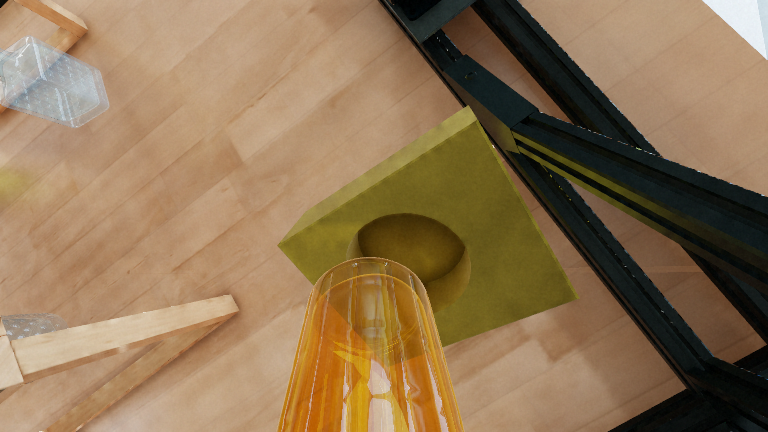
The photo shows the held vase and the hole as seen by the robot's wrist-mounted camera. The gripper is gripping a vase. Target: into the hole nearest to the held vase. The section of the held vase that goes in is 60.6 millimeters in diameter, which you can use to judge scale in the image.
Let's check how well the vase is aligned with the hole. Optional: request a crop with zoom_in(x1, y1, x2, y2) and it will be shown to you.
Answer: zoom_in(220, 62, 590, 432)
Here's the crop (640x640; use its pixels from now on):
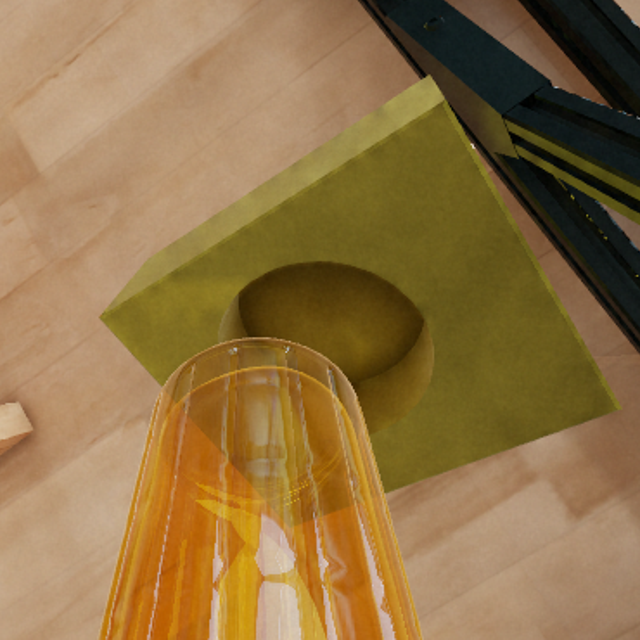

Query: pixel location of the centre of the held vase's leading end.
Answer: [257, 418]

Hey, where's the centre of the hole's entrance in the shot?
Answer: [322, 358]

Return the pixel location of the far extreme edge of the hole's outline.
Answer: [304, 436]

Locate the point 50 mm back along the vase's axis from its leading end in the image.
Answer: [260, 578]

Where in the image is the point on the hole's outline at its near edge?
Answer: [345, 264]

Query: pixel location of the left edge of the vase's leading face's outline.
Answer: [157, 409]

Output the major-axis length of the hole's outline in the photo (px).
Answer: 217 px

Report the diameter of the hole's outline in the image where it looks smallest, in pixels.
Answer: 176 px

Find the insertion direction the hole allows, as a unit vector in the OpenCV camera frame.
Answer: [0.14, -0.45, 0.88]

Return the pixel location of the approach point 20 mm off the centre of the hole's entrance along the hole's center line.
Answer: [316, 405]

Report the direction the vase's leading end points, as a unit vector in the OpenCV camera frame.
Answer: [-0.06, -0.44, 0.90]

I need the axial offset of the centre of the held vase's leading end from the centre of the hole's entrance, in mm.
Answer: 6.3 mm

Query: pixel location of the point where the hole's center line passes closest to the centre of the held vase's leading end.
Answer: [320, 371]

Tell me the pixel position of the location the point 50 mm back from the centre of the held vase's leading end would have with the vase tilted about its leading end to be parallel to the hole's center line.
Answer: [213, 578]

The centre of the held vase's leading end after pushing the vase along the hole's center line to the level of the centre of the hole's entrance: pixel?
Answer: [261, 403]

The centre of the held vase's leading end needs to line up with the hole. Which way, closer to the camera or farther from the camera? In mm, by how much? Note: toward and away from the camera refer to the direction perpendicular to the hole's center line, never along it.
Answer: Closer, 21.6 mm

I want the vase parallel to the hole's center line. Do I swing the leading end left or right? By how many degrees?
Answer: Right, 11.2°

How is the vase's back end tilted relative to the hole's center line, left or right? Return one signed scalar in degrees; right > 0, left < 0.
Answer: 11.2

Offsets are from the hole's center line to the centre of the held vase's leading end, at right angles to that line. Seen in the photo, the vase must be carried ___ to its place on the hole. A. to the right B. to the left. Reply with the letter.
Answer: A

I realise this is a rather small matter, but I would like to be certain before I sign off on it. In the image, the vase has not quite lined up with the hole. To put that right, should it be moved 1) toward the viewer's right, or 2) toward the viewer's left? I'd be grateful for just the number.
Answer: 1

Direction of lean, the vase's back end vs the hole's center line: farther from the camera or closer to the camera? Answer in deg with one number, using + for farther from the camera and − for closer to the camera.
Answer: -2.6

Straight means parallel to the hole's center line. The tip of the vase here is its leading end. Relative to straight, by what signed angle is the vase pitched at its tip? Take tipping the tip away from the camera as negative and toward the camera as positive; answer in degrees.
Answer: -2.6°

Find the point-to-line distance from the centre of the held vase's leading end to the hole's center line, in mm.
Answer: 26.3 mm
